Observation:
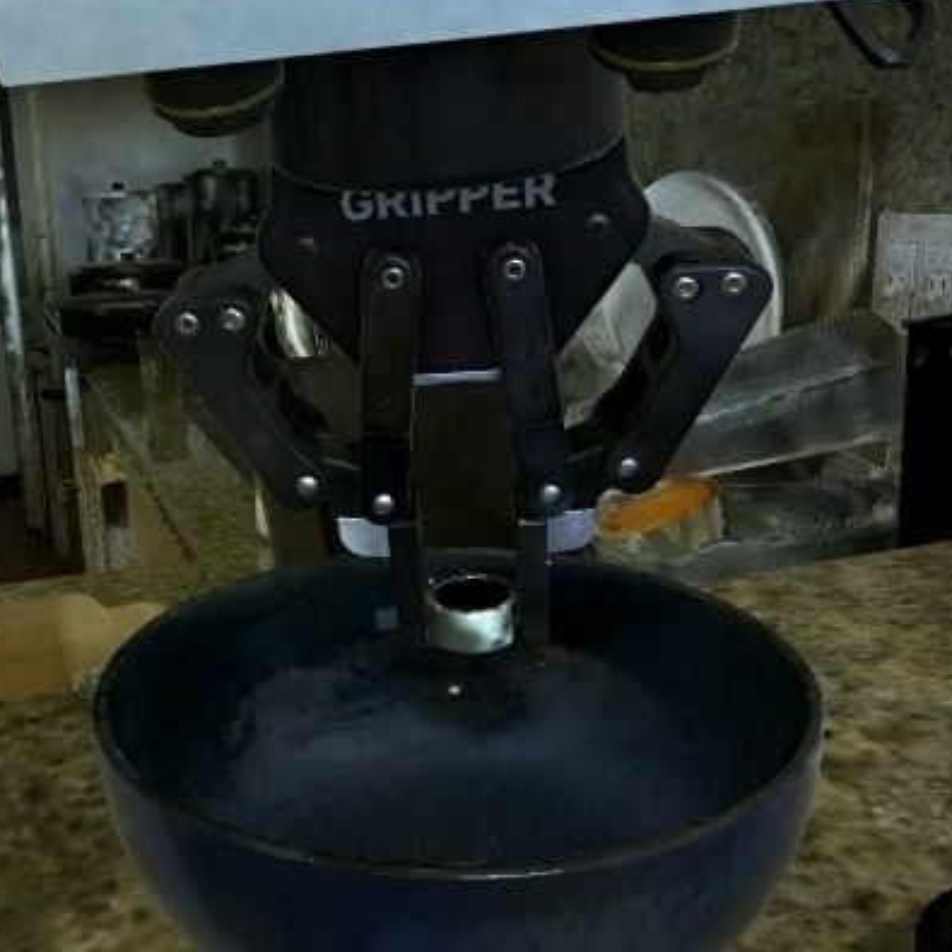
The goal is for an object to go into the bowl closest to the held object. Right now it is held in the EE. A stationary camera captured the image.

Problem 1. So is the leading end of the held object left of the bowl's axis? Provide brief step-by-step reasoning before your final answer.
Bottom at [473, 631], bowl at [447, 658]
Gap along the axis ≈ 3.5 mm
Pushed straight in, it lands at [474, 643]
Its miss has a component of 26.8 px right
Scale that way ≈ 3.87 px/mm
Offset = 26.8 / 3.87 = 6.9 mm
So: No
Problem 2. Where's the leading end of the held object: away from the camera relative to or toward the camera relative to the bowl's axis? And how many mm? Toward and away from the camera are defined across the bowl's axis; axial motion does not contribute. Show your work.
Bottom at [473, 631], bowl at [447, 658]
Gap along the axis ≈ 3.5 mm
Pushed straight in, it lands at [474, 643]
Its miss has a component of 15.8 px away from the camera
Scale that way ≈ 1.6 px/mm
Offset = 15.8 / 1.6 = 9.9 mm
So: Away, 9.9 mm
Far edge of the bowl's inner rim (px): [449, 549]
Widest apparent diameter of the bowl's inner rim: 707 px
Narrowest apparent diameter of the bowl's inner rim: 310 px
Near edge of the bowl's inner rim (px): [443, 861]
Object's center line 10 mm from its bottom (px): [472, 596]
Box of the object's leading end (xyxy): [428, 610, 519, 653]
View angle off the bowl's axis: 65 degrees
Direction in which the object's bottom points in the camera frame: [0.09, 0.94, 0.34]
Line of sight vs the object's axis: 62 degrees
